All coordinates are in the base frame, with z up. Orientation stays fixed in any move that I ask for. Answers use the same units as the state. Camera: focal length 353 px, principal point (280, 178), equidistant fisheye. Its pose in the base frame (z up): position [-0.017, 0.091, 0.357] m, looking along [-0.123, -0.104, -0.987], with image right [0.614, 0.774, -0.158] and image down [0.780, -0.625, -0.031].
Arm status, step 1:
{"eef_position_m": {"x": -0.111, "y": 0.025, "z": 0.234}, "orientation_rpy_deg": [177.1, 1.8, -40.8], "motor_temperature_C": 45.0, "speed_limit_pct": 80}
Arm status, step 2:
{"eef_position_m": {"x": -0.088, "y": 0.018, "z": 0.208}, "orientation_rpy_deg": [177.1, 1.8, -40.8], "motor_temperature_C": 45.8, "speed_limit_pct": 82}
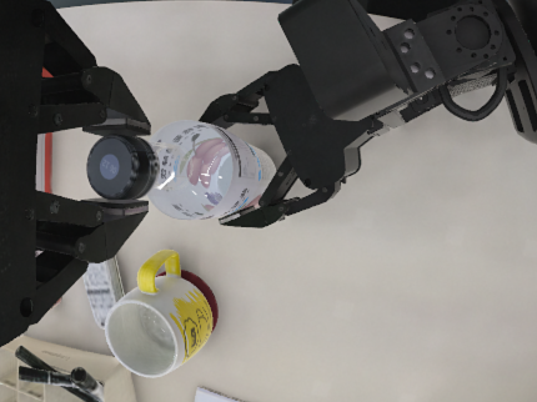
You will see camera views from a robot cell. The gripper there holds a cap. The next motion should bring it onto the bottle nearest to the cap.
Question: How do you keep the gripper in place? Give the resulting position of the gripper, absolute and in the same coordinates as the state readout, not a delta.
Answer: {"x": -0.088, "y": 0.018, "z": 0.208}
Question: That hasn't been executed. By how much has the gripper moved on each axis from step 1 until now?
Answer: {"x": 0.023, "y": -0.007, "z": -0.026}
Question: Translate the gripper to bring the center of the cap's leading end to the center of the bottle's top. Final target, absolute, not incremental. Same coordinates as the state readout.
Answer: {"x": -0.087, "y": 0.023, "z": 0.194}
